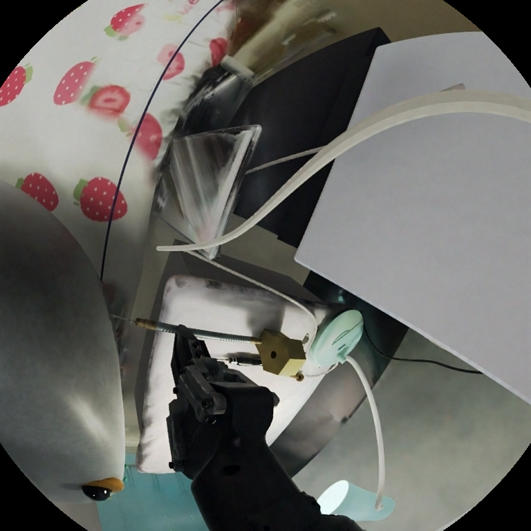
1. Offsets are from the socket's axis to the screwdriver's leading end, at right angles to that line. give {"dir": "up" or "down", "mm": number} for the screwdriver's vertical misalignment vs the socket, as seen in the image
{"dir": "up", "mm": 15}

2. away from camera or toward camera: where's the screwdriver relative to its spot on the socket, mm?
away from camera, 4 mm

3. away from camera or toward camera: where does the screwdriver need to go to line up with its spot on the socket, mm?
toward camera, 4 mm

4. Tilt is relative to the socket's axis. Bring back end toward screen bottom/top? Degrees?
Toward screen top, 3°

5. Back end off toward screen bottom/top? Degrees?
Toward screen bottom, 3°

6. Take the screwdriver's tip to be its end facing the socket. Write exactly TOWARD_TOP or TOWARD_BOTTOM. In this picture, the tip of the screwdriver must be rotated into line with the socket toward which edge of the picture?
TOWARD_BOTTOM
